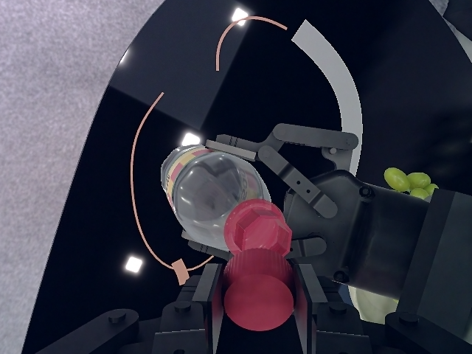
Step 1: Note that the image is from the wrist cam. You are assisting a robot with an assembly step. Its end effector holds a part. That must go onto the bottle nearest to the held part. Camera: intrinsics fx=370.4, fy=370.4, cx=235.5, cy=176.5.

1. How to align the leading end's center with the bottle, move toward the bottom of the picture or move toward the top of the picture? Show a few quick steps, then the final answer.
Leading end at (258, 278), bottle at (267, 240)
Gap along the axis ≈ 8.6 mm
Pushed straight on, it lands at (252, 270)
Its miss has a component of 28.3 px toward the bottom of the picture
Scale that way ≈ 2.12 px/mm
Offset = 28.3 / 2.12 = 13.3 mm
Answer: Up

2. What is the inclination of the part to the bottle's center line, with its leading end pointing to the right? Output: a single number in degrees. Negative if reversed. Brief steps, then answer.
Leading end at (258, 278)
10 mm back along its center line: (258, 293)
If it were straight, that would be at (266, 288)
The difference has a component of 7.6 px to the left
At about 2.35 px/mm, that's 7.6 / 2.35 = 3.2 mm
Its back end leans asin(3.2 / 10) = 19° that way, so its leading end points to the right
Answer: +19

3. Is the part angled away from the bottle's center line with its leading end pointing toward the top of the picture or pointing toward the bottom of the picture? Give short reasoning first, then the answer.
Leading end at (258, 278)
10 mm back along its center line: (258, 293)
If it were straight, that would be at (266, 288)
The difference has a component of 4.8 px toward the bottom of the picture
At about 2.33 px/mm, that's 4.8 / 2.33 = 2.1 mm
Its back end leans asin(2.1 / 10) = 12° that way, so its leading end points toward the top of the picture
Answer: Up

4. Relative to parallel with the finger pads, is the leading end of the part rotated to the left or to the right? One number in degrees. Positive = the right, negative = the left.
0

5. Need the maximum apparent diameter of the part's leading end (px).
71

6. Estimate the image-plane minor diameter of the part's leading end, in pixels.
59

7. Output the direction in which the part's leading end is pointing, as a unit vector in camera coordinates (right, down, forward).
[0.05, -0.35, 0.94]

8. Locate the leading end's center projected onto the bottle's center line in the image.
(274, 247)
